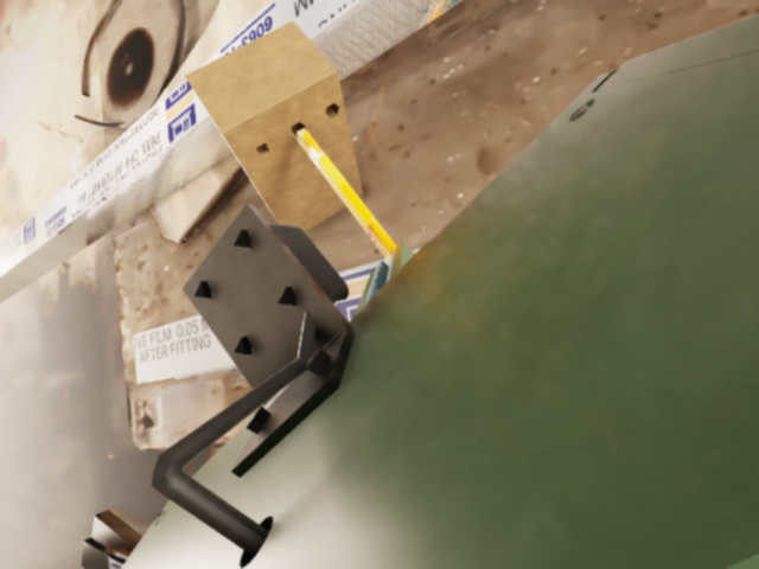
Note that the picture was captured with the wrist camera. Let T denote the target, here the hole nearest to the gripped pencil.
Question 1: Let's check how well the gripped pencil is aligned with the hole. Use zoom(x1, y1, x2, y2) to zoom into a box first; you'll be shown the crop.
zoom(240, 60, 360, 180)
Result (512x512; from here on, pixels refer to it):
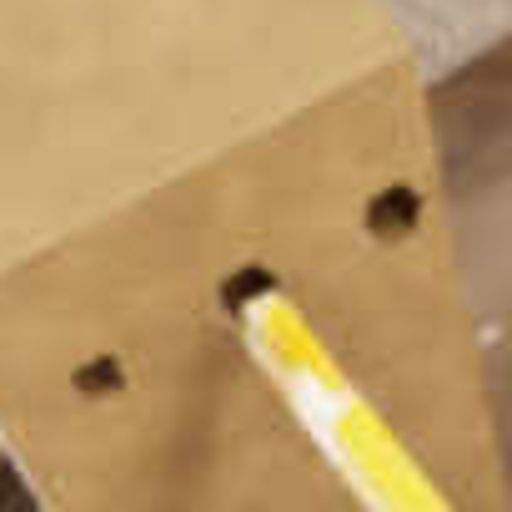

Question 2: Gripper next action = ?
Move the gripped pencil 4 mm further from the camera. Then guide it straight in.
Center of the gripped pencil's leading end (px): [262, 317]
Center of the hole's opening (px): [246, 297]
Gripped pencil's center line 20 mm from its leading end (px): [337, 416]
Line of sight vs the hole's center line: 45.2°
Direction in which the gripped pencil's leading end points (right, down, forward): [-0.55, -0.76, 0.35]
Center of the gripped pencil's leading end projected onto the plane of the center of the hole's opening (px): [232, 277]
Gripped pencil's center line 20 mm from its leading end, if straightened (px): [336, 415]
